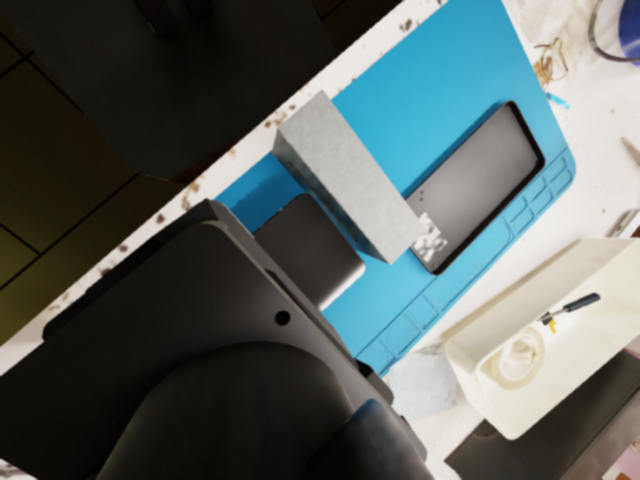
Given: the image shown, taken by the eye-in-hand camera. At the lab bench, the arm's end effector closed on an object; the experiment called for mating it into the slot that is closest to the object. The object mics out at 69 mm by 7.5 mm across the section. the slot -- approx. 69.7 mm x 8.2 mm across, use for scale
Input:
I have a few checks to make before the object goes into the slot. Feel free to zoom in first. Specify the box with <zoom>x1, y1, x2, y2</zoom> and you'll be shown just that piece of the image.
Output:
<zoom>240, 120, 430, 310</zoom>
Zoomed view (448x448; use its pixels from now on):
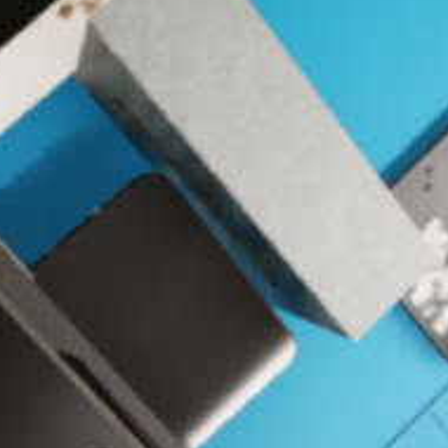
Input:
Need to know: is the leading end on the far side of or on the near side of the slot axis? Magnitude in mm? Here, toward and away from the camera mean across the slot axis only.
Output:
Hard to tell from this view: probably between 10.0 mm to the near side and 4.0 mm to the far side. A closer look or another angle would help.
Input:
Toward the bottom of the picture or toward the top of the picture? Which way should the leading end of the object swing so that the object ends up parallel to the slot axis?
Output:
Up
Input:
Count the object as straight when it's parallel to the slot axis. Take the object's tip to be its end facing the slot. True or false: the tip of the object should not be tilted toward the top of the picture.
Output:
False
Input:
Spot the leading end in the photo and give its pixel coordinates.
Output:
[231, 259]
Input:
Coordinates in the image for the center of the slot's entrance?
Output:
[200, 198]
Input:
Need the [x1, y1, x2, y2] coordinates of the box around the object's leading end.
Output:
[158, 170, 301, 343]
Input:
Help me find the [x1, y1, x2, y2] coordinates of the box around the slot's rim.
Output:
[113, 95, 282, 289]
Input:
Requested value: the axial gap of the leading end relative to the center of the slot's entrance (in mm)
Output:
5.1
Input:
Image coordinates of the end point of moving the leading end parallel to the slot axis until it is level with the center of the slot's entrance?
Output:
[244, 247]
